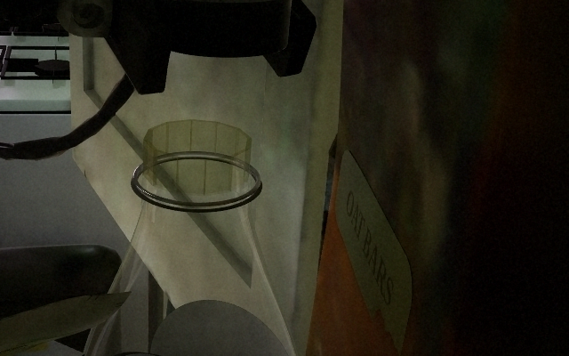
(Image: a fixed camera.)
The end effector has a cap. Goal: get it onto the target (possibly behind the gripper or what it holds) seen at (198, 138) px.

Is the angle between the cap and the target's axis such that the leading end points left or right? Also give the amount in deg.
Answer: 1° right
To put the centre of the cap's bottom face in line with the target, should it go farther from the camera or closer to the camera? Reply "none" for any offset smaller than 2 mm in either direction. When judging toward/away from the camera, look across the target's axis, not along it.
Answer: none
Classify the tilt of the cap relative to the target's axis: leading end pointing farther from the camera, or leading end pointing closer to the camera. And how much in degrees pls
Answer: 3° closer
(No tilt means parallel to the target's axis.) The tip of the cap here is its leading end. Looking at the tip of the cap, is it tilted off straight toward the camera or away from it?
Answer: Toward
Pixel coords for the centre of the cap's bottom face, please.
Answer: (222, 43)
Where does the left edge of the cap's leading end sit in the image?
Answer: (156, 41)
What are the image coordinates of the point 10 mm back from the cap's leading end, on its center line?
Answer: (223, 9)
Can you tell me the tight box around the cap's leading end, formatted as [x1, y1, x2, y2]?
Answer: [156, 29, 287, 59]
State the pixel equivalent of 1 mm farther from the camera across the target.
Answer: 1.2
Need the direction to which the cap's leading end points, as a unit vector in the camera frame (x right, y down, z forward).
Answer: [-0.05, 0.93, 0.36]
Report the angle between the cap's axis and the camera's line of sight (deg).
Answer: 77
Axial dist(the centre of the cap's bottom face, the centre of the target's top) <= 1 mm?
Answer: no
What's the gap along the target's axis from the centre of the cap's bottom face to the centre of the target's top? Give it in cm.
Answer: 3.02 cm
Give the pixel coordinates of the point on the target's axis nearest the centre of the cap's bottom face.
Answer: (201, 42)
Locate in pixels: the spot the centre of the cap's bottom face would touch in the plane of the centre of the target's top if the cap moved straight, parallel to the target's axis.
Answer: (218, 139)
